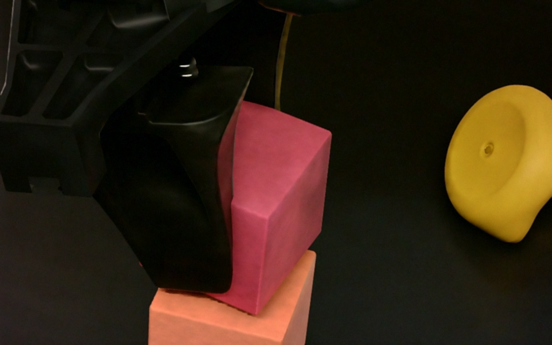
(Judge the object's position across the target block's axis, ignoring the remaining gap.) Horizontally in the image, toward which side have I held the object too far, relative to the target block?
The left.

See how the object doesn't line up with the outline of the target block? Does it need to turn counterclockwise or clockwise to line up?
counterclockwise

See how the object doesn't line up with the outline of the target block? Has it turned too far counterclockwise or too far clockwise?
clockwise

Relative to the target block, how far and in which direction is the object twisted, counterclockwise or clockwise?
It's twisted 12.5° clockwise.

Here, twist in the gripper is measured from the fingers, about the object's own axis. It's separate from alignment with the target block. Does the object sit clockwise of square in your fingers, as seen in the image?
Yes

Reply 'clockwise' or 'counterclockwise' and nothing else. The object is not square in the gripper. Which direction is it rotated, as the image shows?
clockwise

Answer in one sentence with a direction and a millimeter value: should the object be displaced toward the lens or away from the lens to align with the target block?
It should be displaced 8.2 mm toward the lens.

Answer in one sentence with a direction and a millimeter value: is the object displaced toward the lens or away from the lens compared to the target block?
It is displaced 8.2 mm away from the lens.

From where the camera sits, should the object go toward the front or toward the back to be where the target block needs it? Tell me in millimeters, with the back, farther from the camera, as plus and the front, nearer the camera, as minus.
-8.2 mm
